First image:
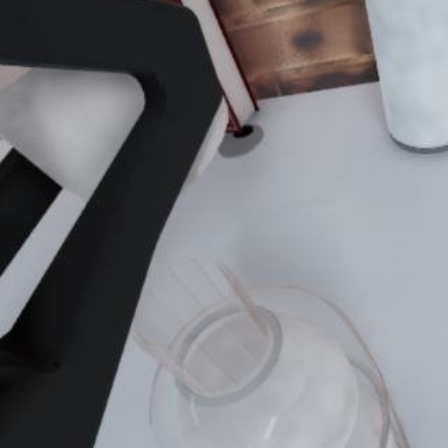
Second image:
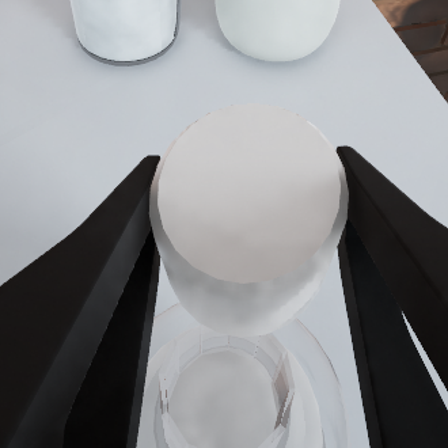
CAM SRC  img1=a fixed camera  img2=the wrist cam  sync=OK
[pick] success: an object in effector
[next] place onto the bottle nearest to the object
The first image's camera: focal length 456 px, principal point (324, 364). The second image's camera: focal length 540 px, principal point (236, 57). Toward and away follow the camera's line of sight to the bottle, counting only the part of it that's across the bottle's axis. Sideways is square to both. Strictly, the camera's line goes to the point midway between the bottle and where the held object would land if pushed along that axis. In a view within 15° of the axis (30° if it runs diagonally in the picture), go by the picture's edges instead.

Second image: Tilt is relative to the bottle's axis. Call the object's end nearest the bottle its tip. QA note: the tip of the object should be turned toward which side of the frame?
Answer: Left

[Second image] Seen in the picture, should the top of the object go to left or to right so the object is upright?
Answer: right

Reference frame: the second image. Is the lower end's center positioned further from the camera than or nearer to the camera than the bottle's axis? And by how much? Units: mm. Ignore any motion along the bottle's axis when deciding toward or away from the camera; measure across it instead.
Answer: Further, 18.6 mm

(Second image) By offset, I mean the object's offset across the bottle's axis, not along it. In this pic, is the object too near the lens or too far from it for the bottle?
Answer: Too far

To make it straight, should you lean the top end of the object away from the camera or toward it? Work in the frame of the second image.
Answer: away

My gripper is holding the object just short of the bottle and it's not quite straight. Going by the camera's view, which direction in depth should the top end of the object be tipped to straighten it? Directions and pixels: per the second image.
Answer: Away from the camera
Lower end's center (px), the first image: (157, 153)
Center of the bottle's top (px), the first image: (180, 302)
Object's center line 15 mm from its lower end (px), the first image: (102, 94)
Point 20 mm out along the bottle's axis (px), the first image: (134, 252)
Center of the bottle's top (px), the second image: (227, 381)
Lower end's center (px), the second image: (247, 241)
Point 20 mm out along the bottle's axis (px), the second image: (231, 352)
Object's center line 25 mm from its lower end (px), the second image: (248, 195)
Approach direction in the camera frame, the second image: [-0.06, 0.72, 0.70]
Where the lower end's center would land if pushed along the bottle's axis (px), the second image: (238, 301)
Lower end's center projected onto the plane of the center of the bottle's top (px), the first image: (225, 253)

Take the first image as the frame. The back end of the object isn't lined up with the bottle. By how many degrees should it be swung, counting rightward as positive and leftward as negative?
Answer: +9.1°

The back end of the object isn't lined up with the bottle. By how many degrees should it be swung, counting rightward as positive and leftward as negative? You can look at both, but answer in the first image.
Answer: +9.1°
